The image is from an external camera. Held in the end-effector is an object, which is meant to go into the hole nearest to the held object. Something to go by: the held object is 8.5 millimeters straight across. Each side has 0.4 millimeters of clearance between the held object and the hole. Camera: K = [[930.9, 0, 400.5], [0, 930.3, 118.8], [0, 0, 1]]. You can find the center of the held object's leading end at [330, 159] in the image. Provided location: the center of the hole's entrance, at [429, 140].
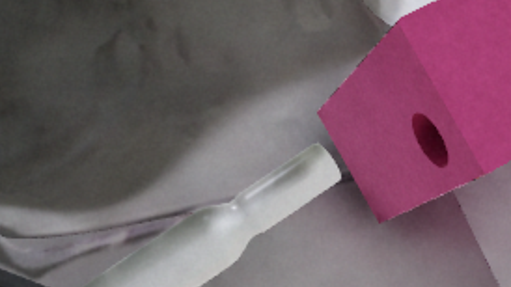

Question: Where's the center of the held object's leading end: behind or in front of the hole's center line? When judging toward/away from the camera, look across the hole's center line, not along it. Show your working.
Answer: Leading end at [330, 159], hole at [429, 140]
Gap along the axis ≈ 17.8 mm
Pushed straight in, it lands at [434, 103]
Its miss has a component of 21.9 px toward the viewer
Scale that way ≈ 2.66 px/mm
Offset = 21.9 / 2.66 = 8.2 mm
=> in front
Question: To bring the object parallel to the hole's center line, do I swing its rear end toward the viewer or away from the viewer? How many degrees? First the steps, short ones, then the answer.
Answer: If it were straight, the object would be seen about 73° from end-on
It's seen about 82° from end-on
Its rear end leans 82 - 73 = 9° away from the viewer, so its leading end points toward the viewer
=> 9° toward
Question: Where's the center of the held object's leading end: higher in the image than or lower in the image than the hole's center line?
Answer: higher
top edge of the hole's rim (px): [414, 113]
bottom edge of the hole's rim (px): [444, 167]
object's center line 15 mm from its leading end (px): [238, 221]
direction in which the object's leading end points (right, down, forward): [0.81, -0.55, 0.23]
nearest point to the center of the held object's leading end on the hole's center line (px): [331, 195]
